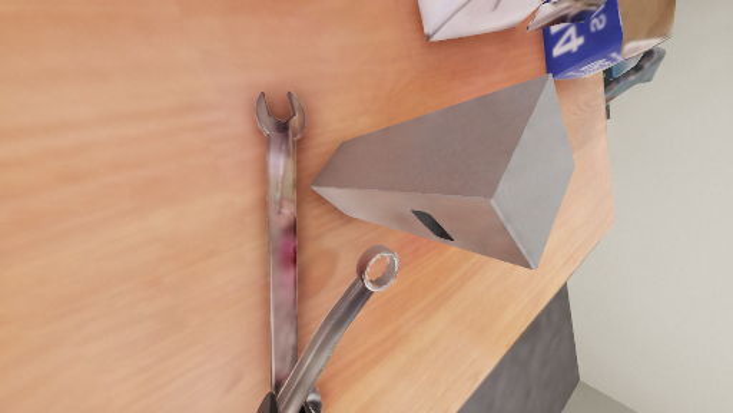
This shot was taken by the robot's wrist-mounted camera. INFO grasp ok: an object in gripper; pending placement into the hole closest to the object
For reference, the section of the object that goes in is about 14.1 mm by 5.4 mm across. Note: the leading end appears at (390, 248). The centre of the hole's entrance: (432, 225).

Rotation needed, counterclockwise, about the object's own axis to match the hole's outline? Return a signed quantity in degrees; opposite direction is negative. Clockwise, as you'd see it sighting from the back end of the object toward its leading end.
2

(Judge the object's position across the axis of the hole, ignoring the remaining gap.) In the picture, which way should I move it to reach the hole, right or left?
right

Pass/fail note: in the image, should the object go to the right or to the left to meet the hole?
To the right

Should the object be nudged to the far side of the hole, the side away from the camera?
No

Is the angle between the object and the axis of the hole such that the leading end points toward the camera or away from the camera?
Toward

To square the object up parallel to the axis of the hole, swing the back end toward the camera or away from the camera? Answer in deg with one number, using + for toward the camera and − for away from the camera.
6
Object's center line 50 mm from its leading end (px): (302, 399)
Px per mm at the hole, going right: 3.5
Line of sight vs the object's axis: 89°
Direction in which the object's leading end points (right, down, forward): [0.52, -0.84, 0.13]
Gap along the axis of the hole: 11.5 mm
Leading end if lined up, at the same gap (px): (414, 260)
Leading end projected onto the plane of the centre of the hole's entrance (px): (407, 218)
